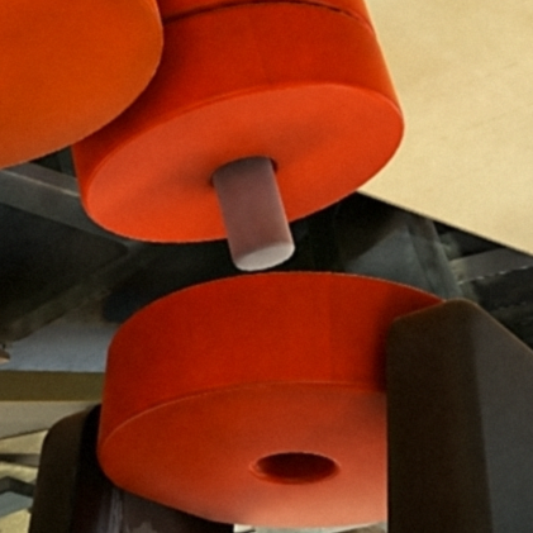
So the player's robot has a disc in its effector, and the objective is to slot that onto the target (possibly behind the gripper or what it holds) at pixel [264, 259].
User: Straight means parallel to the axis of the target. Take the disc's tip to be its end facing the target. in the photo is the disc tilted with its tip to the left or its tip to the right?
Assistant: right

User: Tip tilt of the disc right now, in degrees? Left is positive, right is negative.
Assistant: -14°

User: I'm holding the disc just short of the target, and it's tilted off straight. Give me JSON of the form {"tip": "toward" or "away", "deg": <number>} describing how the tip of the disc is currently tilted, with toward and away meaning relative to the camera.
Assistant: {"tip": "away", "deg": 11}

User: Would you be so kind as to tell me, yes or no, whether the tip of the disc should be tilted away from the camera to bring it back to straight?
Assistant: No

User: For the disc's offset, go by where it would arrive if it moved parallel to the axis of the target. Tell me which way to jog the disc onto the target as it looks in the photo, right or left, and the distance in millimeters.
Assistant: Left, 0.9 millimeters

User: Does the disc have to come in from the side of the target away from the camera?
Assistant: No
